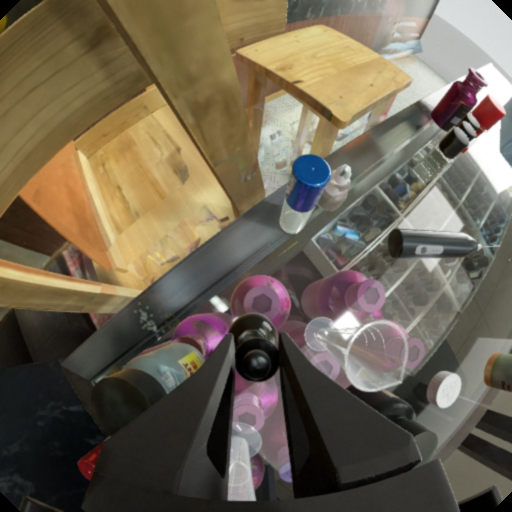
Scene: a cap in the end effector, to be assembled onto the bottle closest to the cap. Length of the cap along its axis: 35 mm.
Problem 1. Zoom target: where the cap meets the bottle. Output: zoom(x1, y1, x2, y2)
zoom(210, 310, 310, 410)
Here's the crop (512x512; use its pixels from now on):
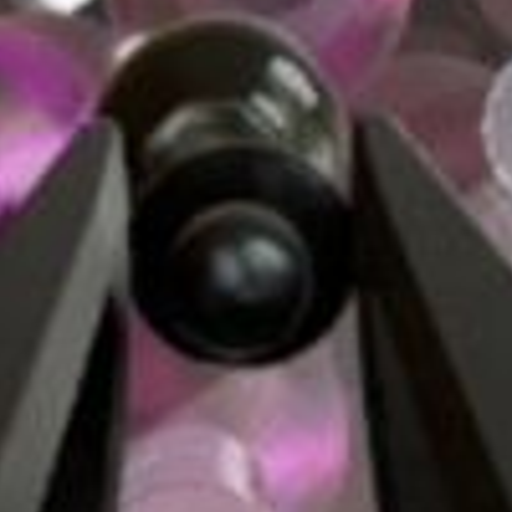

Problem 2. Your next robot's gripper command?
Swing the cap's rear end 6° down in the image, pivoting on its leading end. Move the cap 3.6 mm left and 4.1 mm up in the image. Then push it straight on.

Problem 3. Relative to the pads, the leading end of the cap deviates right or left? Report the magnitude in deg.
1° right

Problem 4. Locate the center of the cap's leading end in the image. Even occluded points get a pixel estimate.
[242, 245]

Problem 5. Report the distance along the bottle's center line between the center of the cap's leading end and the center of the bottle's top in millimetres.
Hard to tell from nearly end-on: about 14 to 30 mm. A look from the side would help.

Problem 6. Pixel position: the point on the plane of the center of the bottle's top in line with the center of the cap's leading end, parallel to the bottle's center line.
[242, 210]

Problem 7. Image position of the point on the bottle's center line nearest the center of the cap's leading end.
[206, 205]
